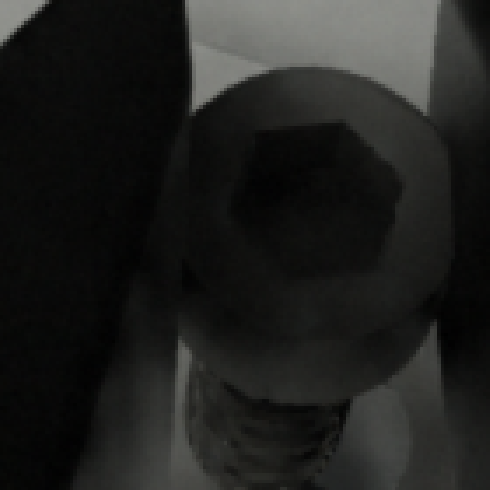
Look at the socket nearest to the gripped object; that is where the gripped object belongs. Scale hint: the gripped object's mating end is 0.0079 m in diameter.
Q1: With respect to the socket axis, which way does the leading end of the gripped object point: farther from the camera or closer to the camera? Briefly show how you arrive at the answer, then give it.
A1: Leading end at x=260, y=420
20 mm back along its center line: x=297, y=272
If it were straight, that would be at x=314, y=197
The difference has a component of 72.3 px closer to the camera
At about 18.9 px/mm, that's 72.3 / 18.9 = 3.8 mm
Its upper end leans asin(3.8 / 20) = 11° that way, so its leading end points farther from the camera
Answer: farther
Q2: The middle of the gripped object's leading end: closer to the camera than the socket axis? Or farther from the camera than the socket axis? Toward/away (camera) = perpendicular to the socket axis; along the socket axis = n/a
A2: closer
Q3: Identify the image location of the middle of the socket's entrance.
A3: x=326, y=431
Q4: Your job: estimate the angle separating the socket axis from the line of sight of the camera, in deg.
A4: 30
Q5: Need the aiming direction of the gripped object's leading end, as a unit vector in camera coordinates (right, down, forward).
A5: [-0.01, 0.51, 0.86]
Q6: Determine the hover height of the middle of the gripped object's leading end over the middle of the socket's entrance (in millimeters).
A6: 8.0
